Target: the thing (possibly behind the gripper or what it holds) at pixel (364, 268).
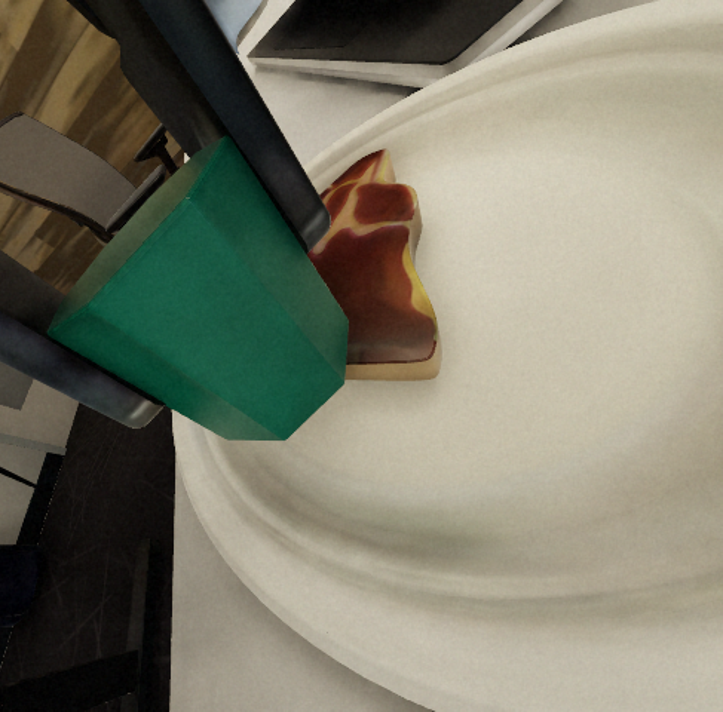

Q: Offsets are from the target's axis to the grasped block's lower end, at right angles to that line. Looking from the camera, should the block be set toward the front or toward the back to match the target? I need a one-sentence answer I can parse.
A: It should be set toward the back.
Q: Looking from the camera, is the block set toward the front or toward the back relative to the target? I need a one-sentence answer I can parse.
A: It is set toward the front.
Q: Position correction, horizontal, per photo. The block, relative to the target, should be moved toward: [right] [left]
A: Right
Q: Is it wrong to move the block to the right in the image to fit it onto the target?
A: No
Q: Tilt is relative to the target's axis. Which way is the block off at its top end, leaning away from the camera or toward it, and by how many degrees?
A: Away from the camera, 6.4°
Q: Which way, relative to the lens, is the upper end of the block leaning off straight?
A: Away from the lens
